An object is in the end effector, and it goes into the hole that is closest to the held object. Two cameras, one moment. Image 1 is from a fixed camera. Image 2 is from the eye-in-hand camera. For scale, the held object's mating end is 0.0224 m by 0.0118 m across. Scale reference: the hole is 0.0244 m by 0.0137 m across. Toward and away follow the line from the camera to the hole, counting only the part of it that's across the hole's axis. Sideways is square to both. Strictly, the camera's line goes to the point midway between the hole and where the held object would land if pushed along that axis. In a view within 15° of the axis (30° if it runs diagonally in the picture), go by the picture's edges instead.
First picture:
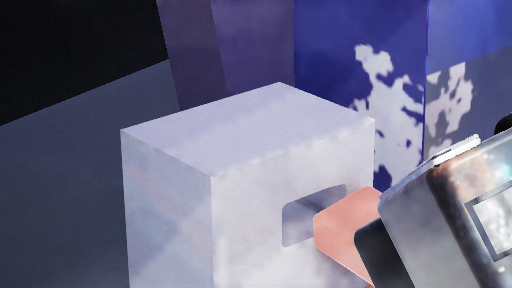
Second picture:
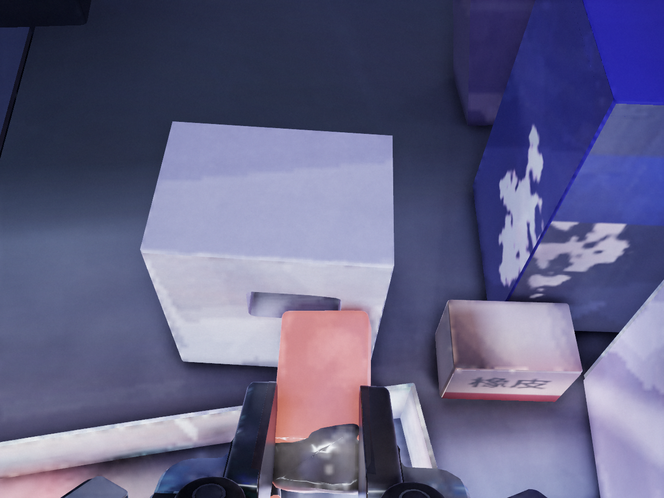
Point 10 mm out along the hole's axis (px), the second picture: (291, 342)
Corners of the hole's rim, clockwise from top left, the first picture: (281, 205), (346, 180), (345, 223), (281, 250)
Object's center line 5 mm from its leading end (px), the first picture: (352, 221)

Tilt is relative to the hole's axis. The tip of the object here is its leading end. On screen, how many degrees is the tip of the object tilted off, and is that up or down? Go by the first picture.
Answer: 5°, up

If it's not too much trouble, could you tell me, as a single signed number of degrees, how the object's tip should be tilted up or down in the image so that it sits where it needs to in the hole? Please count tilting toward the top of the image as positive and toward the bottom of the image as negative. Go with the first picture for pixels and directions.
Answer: -5°
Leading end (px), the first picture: (340, 213)
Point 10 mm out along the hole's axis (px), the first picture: (339, 227)
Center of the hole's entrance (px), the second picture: (294, 307)

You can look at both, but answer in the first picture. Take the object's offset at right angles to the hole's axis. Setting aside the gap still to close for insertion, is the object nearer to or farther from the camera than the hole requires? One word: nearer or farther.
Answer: farther

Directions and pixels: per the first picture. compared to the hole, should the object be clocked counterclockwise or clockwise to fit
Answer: clockwise

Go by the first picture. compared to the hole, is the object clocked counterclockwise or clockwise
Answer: counterclockwise
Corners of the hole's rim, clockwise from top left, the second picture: (245, 291), (342, 297), (339, 321), (249, 316)
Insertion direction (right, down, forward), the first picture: [-0.64, -0.29, 0.71]

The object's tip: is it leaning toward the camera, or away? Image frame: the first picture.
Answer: toward
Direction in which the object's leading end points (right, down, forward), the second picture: [0.04, -0.89, 0.45]
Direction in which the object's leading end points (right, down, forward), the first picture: [-0.64, -0.40, 0.65]
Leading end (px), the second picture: (327, 316)
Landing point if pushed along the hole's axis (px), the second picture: (327, 312)
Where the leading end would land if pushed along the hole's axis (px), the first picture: (337, 212)
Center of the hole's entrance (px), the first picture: (314, 214)
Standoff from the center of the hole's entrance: 1.0 mm
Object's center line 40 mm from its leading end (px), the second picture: (319, 477)

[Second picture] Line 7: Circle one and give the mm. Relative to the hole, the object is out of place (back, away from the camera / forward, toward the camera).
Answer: Back, away from the camera, 1.9 mm

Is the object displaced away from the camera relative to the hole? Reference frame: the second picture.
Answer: Yes
